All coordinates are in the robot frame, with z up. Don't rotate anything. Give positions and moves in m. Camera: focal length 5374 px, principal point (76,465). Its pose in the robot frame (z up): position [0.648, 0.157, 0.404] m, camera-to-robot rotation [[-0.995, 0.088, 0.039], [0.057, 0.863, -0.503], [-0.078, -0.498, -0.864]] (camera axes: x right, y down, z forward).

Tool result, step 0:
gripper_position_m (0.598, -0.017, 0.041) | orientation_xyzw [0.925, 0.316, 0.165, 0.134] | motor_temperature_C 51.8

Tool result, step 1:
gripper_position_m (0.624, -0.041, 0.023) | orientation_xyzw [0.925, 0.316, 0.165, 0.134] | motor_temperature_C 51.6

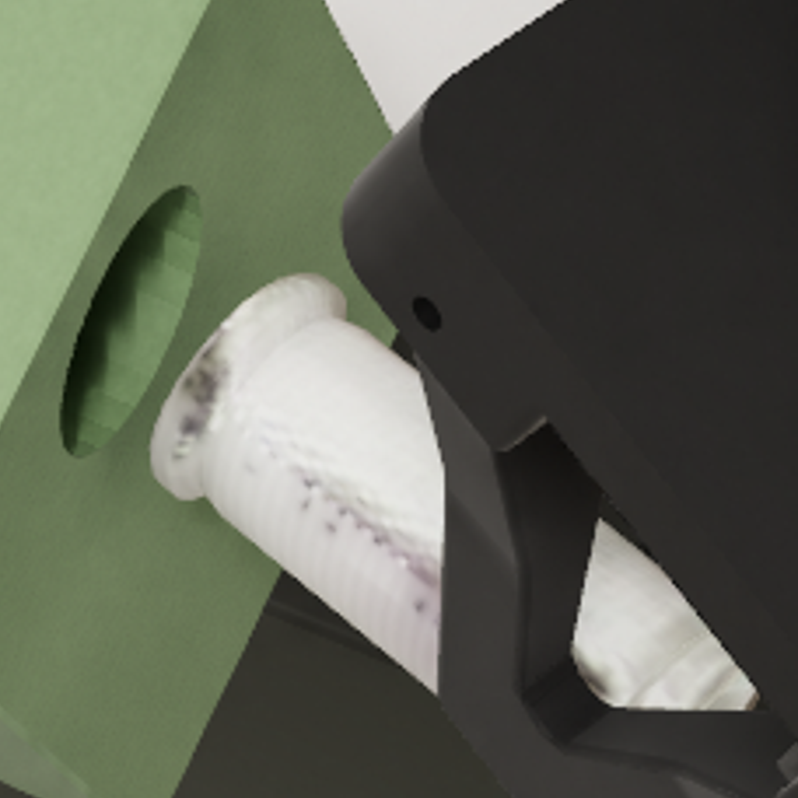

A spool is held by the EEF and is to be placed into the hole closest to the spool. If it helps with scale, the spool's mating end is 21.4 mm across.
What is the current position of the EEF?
(0.624, -0.041, 0.023)

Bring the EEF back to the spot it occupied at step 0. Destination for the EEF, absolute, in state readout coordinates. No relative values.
(0.598, -0.017, 0.041)

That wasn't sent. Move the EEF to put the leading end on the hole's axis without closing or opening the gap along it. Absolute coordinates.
(0.627, -0.036, 0.037)

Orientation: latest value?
[0.925, 0.316, 0.165, 0.134]
